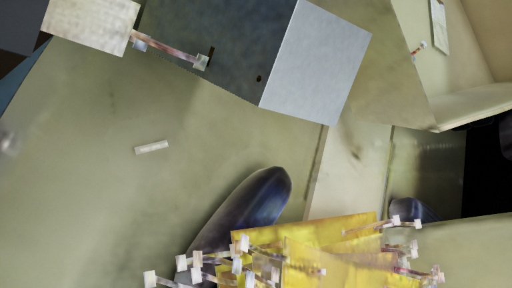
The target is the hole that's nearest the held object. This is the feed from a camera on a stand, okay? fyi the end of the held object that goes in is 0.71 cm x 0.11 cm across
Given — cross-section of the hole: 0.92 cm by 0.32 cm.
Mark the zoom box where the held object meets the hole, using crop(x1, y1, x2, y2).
crop(140, 10, 240, 110)
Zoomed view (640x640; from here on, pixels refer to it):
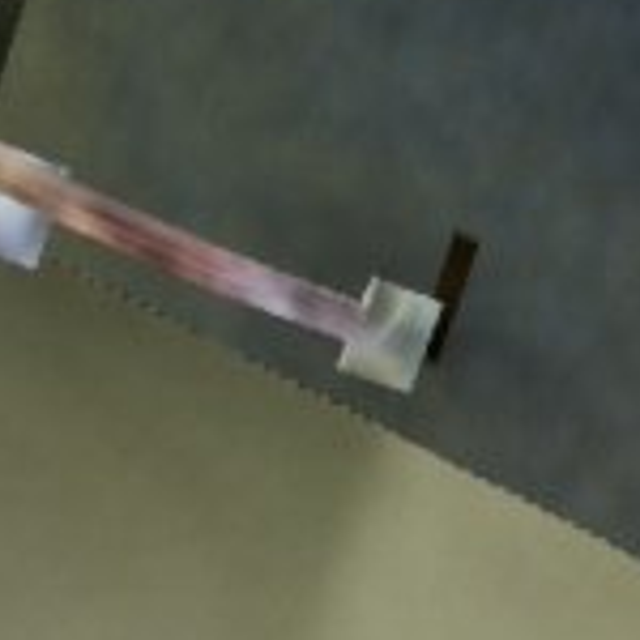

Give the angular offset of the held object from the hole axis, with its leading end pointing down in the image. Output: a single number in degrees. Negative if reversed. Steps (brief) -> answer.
Leading end at [423, 347]
30 mm back along its center line: [86, 215]
If it were straight, that would be at [78, 239]
The difference has a component of 25.3 px up in the image
At about 14.86 px/mm, that's 25.3 / 14.86 = 1.7 mm
Its tail end leans asin(1.7 / 30) = 3° that way, so its leading end points down in the image
So: 3
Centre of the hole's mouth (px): [446, 298]
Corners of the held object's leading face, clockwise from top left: [437, 301], [444, 304], [409, 393], [401, 390]
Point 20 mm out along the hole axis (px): [224, 226]
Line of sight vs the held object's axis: 54 degrees
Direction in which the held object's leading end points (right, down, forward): [0.69, 0.19, 0.69]

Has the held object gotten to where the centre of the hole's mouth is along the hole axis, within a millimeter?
Yes
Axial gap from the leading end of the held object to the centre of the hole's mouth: 0.9 mm
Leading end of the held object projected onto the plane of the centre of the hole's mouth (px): [432, 350]
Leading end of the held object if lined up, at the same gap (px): [436, 295]
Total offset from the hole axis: 3.9 mm
